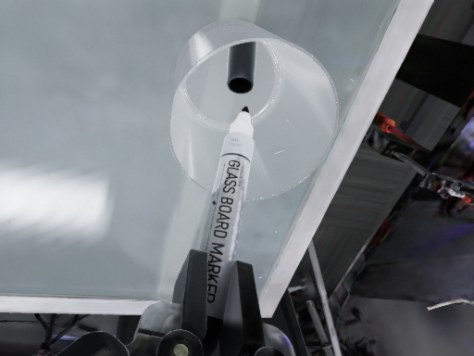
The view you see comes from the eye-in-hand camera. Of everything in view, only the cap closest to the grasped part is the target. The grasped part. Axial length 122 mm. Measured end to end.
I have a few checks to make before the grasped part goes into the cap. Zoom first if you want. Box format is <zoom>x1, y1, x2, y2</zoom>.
<zoom>180, 40, 290, 150</zoom>
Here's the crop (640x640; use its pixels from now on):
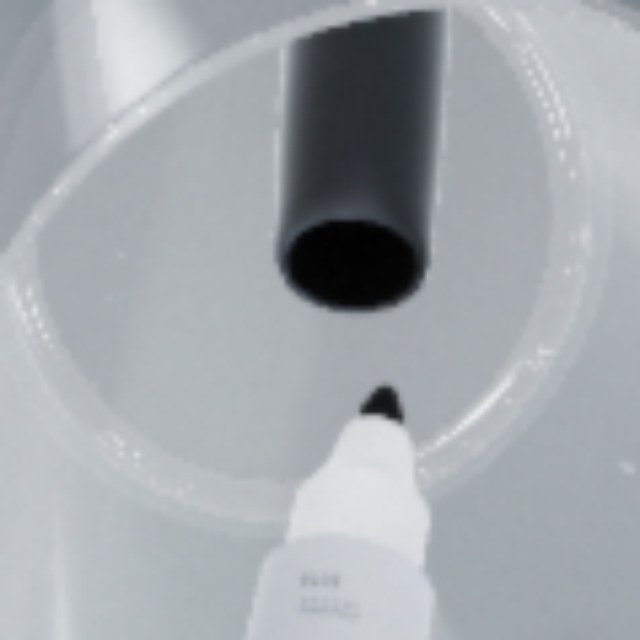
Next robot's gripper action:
Swing the grasped part's tail end 6° to the right and 6° away from the viewer, pivoting on its leading end. Move the grasped part 4.1 mm to the left and 2.4 mm away from the viewer. Then guide it straight in.
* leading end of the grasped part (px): (386, 388)
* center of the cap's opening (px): (352, 264)
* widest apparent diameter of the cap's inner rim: 132 px
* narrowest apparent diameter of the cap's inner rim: 88 px
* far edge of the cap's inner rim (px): (350, 307)
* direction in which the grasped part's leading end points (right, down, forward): [0.16, -0.86, 0.49]
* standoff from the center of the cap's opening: 16.7 mm
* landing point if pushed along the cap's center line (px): (394, 251)
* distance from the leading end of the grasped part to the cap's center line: 4.8 mm
